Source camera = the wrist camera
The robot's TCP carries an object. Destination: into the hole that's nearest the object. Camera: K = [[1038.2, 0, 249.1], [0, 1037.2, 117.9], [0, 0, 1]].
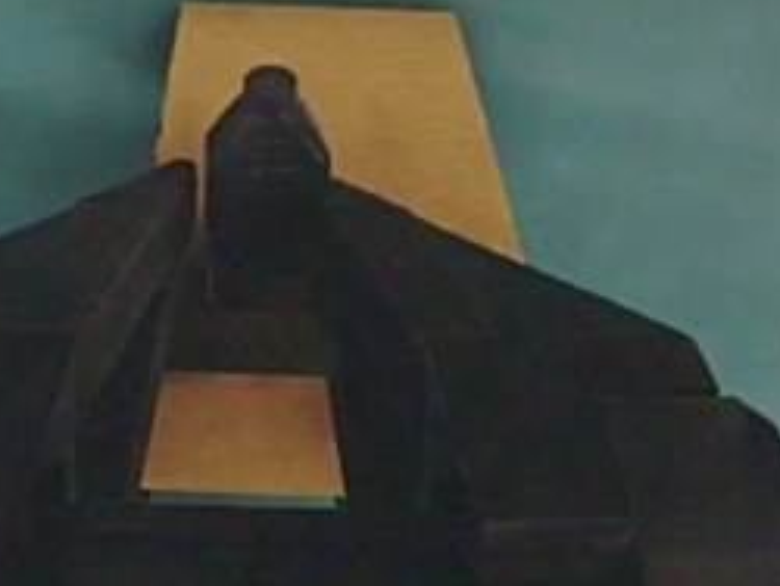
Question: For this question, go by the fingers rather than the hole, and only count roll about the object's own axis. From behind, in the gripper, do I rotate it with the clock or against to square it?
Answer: with
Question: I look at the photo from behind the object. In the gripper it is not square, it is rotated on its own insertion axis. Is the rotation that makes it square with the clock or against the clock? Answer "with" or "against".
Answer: with
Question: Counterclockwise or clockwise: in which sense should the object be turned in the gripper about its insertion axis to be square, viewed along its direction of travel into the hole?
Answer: Clockwise
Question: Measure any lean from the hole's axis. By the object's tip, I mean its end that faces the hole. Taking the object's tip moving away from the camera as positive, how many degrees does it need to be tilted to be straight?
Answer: -2°
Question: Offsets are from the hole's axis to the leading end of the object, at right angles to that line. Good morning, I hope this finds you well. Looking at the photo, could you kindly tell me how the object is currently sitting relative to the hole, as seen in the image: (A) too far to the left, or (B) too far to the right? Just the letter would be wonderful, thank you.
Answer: A
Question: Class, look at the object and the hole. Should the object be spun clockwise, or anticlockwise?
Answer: clockwise
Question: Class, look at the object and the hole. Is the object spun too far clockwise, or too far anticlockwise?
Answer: anticlockwise
